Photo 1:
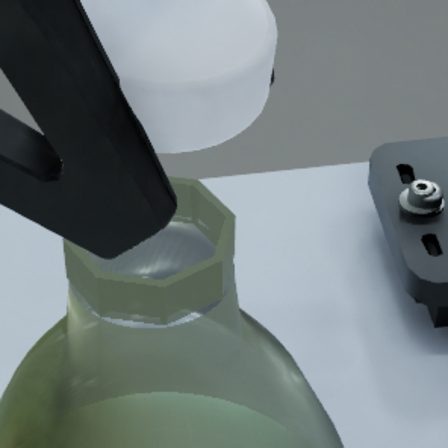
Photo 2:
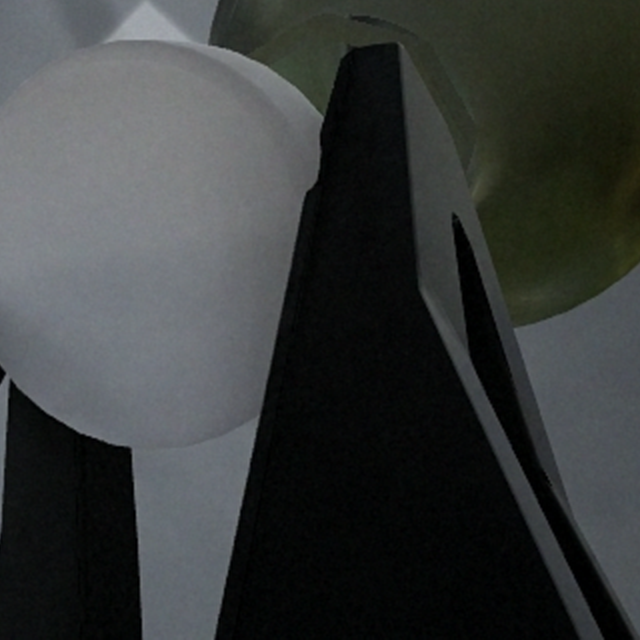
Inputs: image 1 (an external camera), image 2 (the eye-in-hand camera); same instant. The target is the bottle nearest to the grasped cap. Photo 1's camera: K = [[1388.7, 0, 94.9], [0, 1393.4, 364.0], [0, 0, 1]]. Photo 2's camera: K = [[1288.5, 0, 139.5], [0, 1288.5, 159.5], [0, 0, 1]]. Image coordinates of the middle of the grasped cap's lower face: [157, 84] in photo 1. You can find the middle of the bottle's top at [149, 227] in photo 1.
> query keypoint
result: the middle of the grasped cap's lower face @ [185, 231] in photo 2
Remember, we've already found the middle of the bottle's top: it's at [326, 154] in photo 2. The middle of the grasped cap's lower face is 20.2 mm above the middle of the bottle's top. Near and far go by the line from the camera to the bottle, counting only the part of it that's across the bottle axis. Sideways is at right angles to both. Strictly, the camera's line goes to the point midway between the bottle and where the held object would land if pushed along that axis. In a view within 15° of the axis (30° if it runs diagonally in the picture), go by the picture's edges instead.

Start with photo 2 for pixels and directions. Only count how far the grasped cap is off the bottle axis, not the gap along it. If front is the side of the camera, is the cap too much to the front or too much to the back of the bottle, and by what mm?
Too much to the back, 7.6 mm.

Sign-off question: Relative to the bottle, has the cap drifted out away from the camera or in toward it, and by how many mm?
Out away from the camera, 7.6 mm
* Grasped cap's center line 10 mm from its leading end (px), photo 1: [162, 26]
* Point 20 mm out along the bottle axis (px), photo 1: [145, 118]
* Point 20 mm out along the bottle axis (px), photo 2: [262, 191]
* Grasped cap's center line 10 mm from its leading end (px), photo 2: [135, 245]
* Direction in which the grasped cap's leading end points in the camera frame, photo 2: [0.42, -0.05, 0.91]
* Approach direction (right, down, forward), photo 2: [0.39, -0.15, 0.91]
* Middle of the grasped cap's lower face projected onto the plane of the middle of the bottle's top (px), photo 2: [259, 189]
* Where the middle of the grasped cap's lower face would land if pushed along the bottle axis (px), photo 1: [161, 194]
